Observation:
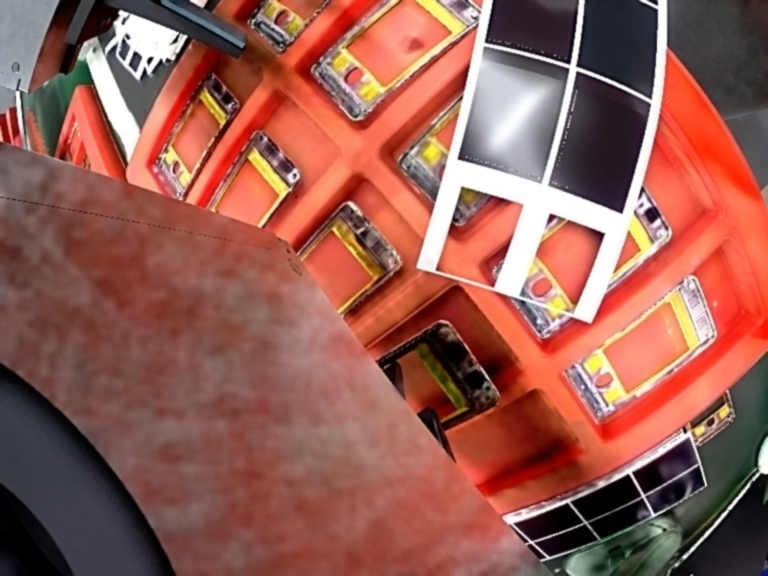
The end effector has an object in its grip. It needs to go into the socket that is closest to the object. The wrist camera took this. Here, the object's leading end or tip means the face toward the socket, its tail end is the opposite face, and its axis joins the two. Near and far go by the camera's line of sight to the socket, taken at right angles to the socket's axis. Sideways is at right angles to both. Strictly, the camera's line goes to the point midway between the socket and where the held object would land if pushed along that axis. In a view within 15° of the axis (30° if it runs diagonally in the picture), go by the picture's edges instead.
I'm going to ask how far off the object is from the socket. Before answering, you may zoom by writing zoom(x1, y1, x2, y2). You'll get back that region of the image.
zoom(200, 116, 660, 576)
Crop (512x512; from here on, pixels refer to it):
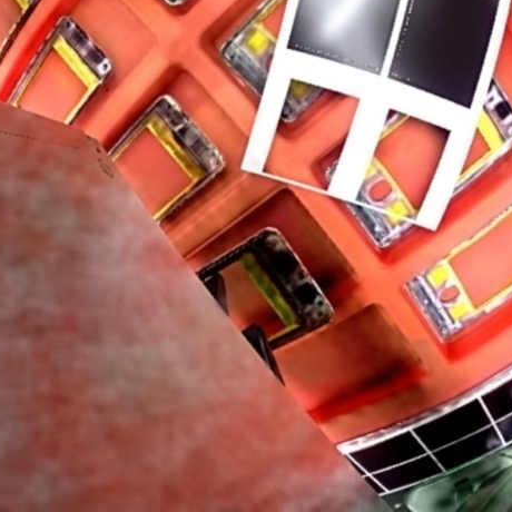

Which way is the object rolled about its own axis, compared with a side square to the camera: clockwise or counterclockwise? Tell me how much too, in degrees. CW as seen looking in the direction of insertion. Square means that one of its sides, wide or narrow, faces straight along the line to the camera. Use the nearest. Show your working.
Across its leading end, its midline runs from (182, 277) to (246, 357)
Square to the camera, that would run from (166, 297) to (265, 341)
So it's rolled about 32° clockwise
=> clockwise, 32°

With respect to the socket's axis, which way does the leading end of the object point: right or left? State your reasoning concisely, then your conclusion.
Leading end at (215, 319)
10 mm back along its center line: (210, 331)
If it were straight, that would be at (208, 332)
The difference has a component of 0.8 px right
At about 2.33 px/mm, that's 0.8 / 2.33 = 0.3 mm
Its tail end leans asin(0.3 / 10) = 2° that way, so its leading end points left
=> left

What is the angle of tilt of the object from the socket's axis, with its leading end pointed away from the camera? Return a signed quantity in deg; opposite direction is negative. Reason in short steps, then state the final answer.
If it were straight, the object would be seen about 40° from end-on
It's seen about 35° from end-on
Its tail end leans 40 - 35 = 5° closer to the camera, so its leading end points farther from the camera
=> 5

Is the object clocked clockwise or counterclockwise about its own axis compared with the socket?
clockwise

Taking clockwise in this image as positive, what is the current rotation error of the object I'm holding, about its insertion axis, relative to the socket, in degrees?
+5°

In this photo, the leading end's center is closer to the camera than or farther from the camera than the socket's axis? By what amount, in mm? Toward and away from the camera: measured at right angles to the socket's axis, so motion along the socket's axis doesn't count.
closer, 9.2 mm

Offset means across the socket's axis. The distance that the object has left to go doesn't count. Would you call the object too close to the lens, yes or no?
Yes
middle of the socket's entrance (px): (228, 299)
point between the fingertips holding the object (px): (214, 322)
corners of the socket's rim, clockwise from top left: (120, 306), (283, 181), (365, 282), (189, 377)
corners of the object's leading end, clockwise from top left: (113, 318), (273, 221), (337, 312), (172, 388)
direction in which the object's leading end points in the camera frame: [0.26, -0.22, 0.94]
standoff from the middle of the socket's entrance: 31.3 mm
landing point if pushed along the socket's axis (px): (233, 285)
